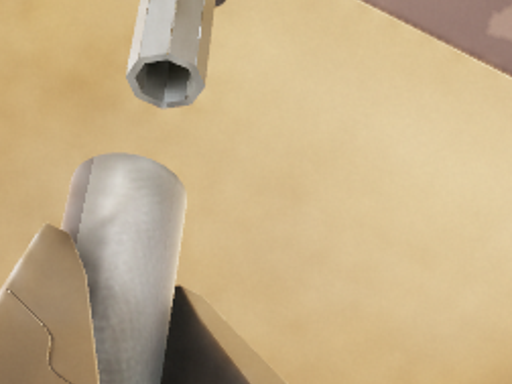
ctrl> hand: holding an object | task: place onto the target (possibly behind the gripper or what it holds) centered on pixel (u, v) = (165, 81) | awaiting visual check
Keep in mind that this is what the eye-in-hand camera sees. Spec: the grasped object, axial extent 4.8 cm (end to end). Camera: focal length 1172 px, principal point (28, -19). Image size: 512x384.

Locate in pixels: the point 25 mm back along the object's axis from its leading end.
(101, 341)
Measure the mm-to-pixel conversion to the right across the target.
6.2
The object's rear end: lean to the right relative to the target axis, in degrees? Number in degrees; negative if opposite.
0
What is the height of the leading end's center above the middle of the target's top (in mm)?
25.4 mm
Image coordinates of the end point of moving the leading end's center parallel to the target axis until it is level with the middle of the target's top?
(149, 71)
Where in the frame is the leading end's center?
(128, 191)
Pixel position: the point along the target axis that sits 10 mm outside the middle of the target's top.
(158, 126)
